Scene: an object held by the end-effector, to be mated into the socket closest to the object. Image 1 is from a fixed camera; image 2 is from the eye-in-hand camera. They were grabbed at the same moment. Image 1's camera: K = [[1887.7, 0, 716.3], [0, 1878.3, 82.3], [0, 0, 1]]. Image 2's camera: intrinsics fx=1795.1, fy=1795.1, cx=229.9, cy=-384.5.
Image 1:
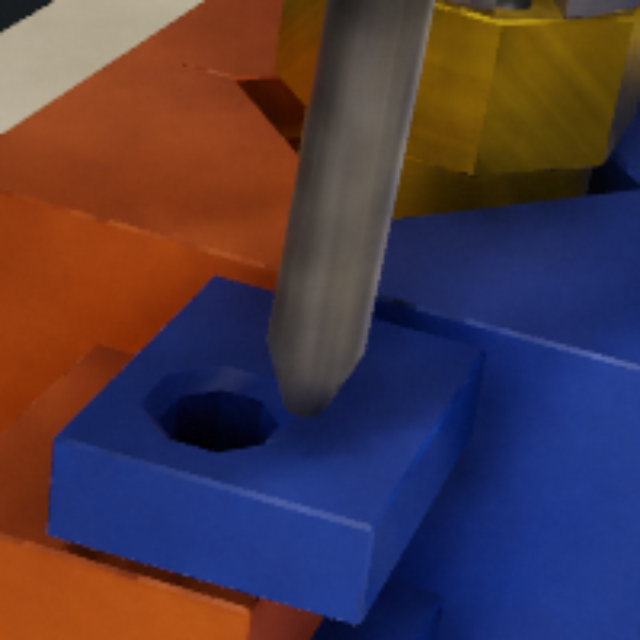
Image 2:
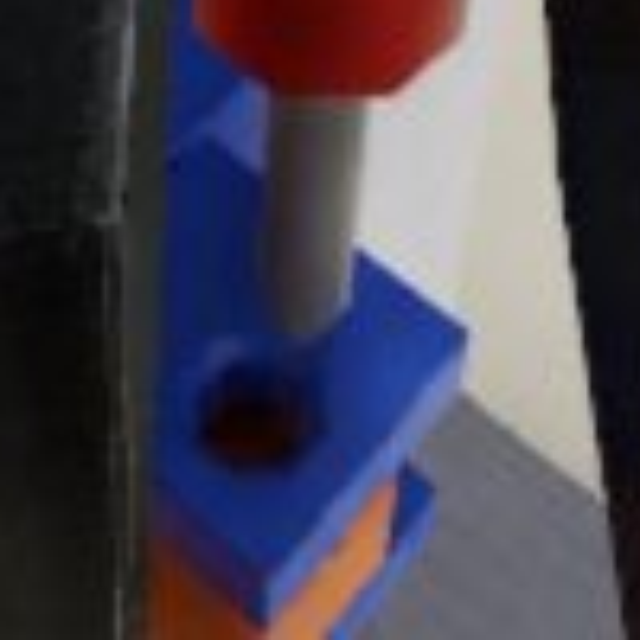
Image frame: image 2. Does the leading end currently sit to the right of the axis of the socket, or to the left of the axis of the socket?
right
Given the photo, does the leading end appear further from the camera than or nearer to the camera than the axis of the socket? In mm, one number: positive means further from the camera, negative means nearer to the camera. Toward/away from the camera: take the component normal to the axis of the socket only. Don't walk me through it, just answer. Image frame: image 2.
4.9
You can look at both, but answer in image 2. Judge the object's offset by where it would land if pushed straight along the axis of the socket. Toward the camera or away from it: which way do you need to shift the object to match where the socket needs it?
Toward
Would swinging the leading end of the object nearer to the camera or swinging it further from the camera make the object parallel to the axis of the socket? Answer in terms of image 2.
further
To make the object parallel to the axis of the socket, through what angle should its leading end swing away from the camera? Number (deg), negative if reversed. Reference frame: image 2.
3
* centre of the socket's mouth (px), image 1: (220, 407)
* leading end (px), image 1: (303, 409)
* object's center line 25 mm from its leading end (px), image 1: (366, 76)
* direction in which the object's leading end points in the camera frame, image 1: [-0.24, 0.91, 0.35]
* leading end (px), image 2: (299, 330)
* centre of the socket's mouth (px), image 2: (253, 405)
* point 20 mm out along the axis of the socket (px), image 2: (262, 238)
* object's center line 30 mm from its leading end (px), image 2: (322, 36)
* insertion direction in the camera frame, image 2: [-0.02, 0.77, 0.63]
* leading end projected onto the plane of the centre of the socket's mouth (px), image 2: (298, 339)
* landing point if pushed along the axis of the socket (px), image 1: (301, 424)
